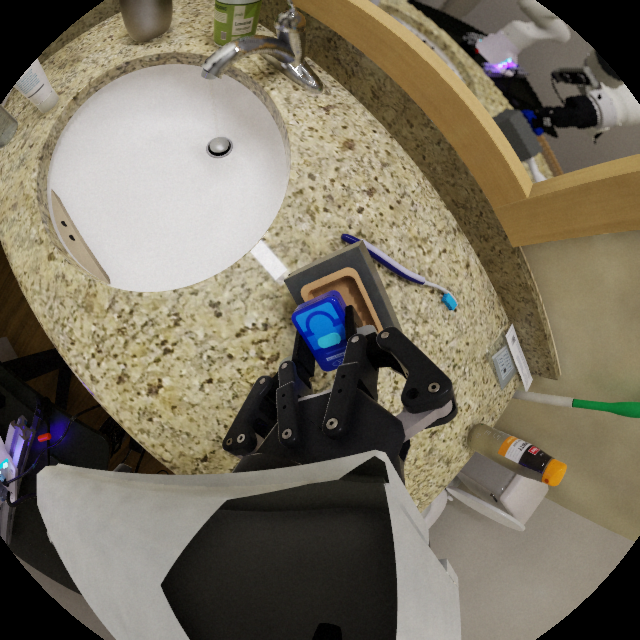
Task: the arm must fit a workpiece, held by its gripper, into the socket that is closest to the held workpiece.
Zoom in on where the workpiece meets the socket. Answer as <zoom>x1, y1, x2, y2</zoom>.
<zoom>250, 240, 430, 420</zoom>
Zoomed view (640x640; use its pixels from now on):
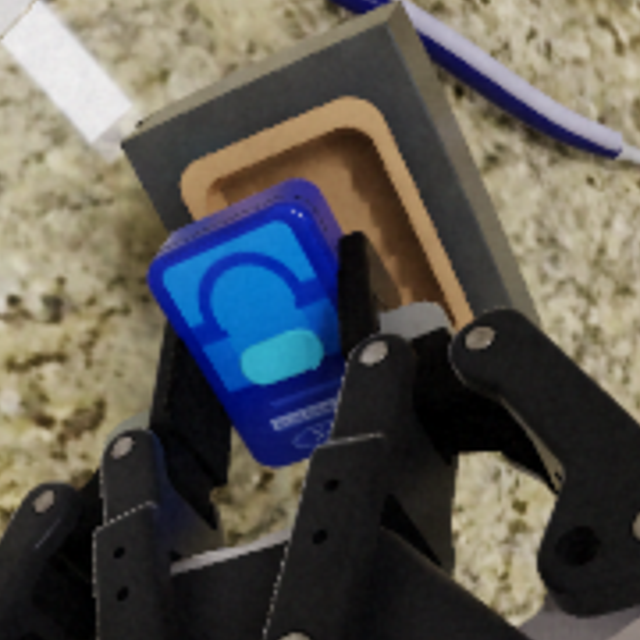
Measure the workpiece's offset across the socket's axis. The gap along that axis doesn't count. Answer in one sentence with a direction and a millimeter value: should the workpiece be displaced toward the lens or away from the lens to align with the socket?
It should be displaced 5.2 mm toward the lens.
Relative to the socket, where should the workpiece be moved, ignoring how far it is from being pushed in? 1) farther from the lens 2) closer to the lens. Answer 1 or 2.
2
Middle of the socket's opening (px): [333, 267]
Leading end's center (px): [292, 309]
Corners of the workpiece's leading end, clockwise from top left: [159, 236], [310, 167], [421, 380], [275, 432]
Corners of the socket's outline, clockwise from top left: [195, 188], [362, 117], [467, 346], [307, 397]
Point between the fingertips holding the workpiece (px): [281, 299]
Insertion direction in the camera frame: [0.24, -0.43, 0.87]
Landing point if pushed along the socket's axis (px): [306, 277]
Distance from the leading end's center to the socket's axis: 0.73 cm
